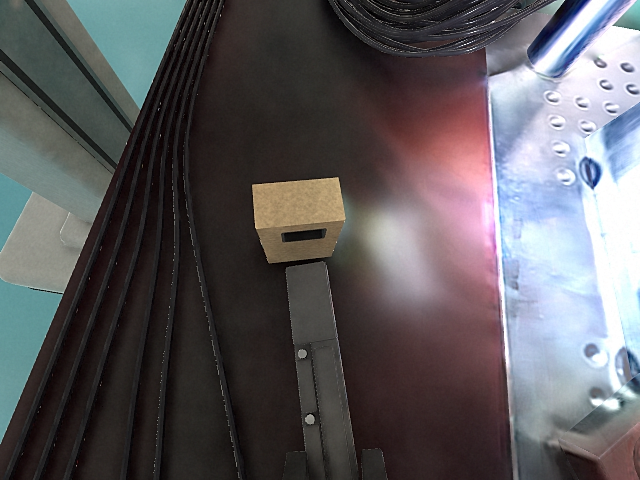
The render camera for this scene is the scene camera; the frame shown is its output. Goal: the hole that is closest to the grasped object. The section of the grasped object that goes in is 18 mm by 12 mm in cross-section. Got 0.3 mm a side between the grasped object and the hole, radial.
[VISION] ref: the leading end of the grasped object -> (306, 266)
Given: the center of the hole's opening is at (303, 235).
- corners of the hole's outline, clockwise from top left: (283, 233), (324, 228), (322, 238), (284, 242)
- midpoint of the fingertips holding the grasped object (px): (335, 468)
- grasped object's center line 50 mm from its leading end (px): (322, 386)
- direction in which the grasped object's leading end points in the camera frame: [-0.14, -0.93, 0.33]
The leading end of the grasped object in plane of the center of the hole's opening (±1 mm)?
no
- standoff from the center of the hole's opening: 15.3 mm
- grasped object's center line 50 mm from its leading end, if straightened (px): (321, 386)
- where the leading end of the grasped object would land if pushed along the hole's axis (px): (302, 235)
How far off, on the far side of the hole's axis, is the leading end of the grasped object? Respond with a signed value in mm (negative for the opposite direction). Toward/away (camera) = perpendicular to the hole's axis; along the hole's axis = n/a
-0.7
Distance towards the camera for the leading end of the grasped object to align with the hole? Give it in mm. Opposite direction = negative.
-0.7
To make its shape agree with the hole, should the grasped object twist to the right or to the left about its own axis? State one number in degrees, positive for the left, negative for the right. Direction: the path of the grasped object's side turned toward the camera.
-8
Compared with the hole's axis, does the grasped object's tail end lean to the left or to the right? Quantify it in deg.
0 degrees
